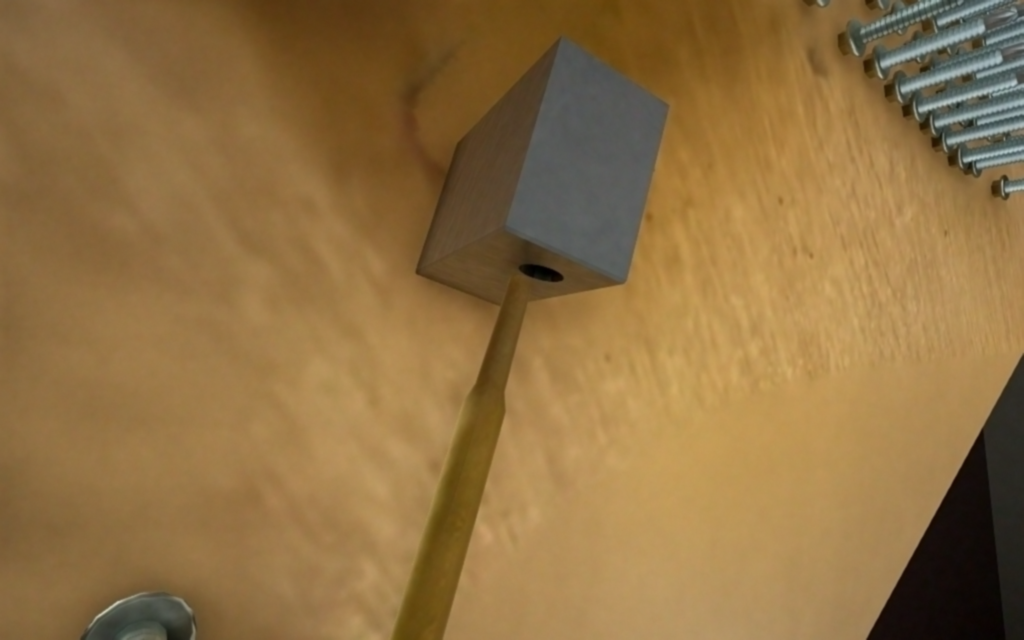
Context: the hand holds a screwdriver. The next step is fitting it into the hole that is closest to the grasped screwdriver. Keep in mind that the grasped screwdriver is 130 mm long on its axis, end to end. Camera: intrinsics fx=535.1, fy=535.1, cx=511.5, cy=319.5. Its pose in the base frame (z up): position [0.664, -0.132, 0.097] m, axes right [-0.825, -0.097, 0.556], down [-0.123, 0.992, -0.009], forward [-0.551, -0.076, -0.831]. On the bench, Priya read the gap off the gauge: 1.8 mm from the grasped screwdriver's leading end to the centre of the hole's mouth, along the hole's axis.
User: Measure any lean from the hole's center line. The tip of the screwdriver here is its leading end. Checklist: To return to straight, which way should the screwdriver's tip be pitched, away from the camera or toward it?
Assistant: The tip should be pitched 5° toward the camera.

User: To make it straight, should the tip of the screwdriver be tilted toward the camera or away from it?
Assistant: The tip should be tilted 5° toward the camera.

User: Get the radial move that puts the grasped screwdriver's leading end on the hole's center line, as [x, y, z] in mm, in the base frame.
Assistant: [-2.1, 0.5, 1.4]

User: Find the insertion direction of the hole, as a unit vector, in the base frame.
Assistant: [-0.21, -0.98, 0.00]

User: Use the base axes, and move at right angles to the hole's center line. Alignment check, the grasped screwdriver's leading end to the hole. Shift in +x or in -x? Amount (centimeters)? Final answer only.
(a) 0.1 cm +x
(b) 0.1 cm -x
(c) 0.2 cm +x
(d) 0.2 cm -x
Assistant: d

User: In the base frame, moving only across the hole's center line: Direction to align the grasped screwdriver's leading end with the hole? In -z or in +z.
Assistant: +z

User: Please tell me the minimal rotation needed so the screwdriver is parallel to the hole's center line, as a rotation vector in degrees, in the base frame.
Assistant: [-4, 1, 3]

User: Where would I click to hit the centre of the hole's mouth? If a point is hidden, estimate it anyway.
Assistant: [541, 273]

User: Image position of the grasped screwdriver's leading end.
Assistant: [521, 279]

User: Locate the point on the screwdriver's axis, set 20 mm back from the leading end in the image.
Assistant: [483, 409]

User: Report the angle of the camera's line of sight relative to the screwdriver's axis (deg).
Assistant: 70

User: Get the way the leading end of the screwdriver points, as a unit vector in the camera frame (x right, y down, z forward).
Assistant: [0.27, -0.92, 0.27]

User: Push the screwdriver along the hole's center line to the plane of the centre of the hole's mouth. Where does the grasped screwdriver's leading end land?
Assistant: [524, 268]

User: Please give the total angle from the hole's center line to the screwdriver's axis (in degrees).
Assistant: 5
